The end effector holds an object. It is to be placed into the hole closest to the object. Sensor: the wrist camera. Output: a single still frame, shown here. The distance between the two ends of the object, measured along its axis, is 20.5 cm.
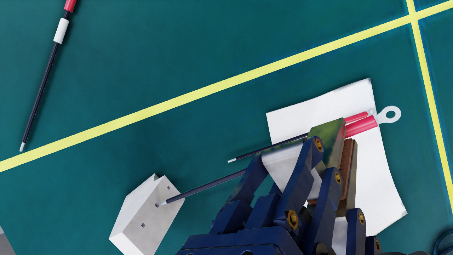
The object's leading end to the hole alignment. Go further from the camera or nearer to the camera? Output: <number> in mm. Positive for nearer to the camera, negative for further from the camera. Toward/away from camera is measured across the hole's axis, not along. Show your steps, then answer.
Leading end at (160, 204), hole at (157, 205)
Gap along the axis ≈ 2.1 mm
Pushed straight in, it lands at (158, 205)
Its miss has a component of 1.3 px further from the camera
Scale that way ≈ 0.82 px/mm
Offset = 1.3 / 0.82 = 1.6 mm
Answer: 1.6
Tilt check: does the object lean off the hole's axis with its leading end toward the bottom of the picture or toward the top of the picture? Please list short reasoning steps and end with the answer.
Leading end at (160, 204)
50 mm back along its center line: (200, 188)
If it were straight, that would be at (199, 184)
The difference has a component of 4.7 px toward the bottom of the picture
At about 1.2 px/mm, that's 4.7 / 1.2 = 3.9 mm
Its back end leans asin(3.9 / 50) = 4° that way, so its leading end points toward the top of the picture
Answer: up
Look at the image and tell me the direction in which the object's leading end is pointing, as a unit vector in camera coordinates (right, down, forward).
[-0.80, 0.39, 0.46]
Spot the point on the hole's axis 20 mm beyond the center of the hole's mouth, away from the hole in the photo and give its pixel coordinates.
(171, 197)
